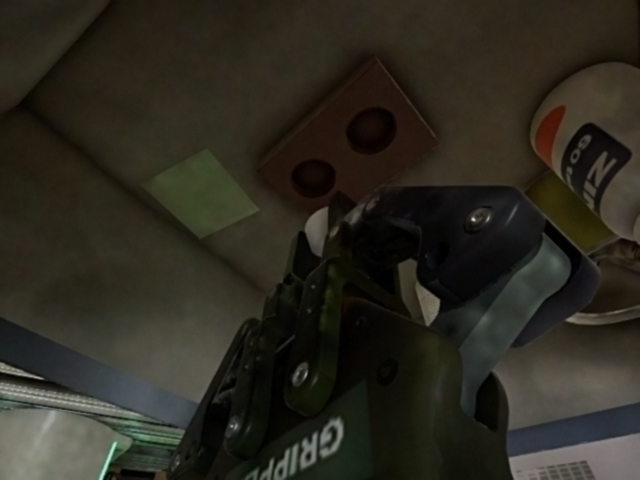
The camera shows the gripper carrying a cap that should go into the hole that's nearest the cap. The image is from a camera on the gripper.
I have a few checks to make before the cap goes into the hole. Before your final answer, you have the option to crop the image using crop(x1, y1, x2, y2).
crop(250, 100, 410, 260)
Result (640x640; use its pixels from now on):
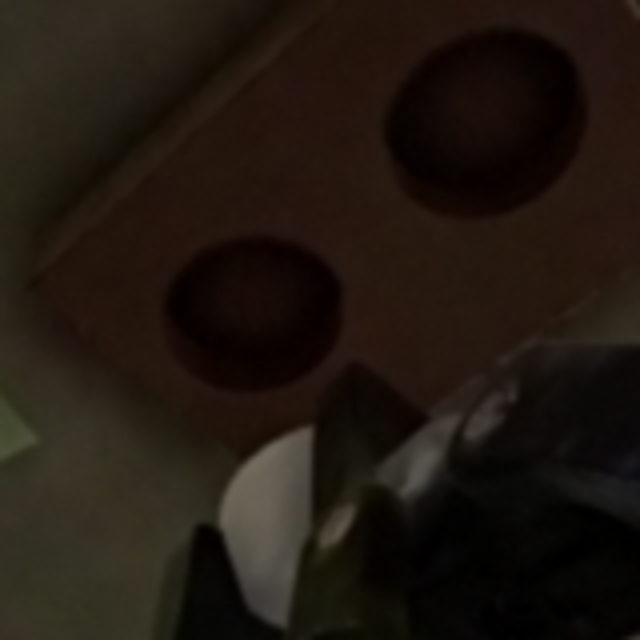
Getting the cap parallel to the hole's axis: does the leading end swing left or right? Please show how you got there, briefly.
Leading end at (315, 494)
10 mm back along its center line: (338, 552)
If it were straight, that would be at (318, 549)
The difference has a component of 20.8 px right
At about 8.42 px/mm, that's 20.8 / 8.42 = 2.5 mm
Its rear end leans asin(2.5 / 10) = 14° that way, so its leading end points left
Answer: right
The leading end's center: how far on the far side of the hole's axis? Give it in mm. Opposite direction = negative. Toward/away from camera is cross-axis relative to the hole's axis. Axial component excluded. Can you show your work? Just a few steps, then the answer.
Leading end at (315, 494), hole at (252, 317)
Gap along the axis ≈ 35.5 mm
Pushed straight in, it lands at (305, 334)
Its miss has a component of 18.6 px to the far side
Scale that way ≈ 5.98 px/mm
Offset = 18.6 / 5.98 = 3.1 mm
Answer: 3.1
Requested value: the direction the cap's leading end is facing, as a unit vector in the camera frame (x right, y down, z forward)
[-0.27, -0.72, 0.64]
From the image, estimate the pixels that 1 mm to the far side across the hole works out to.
6.0
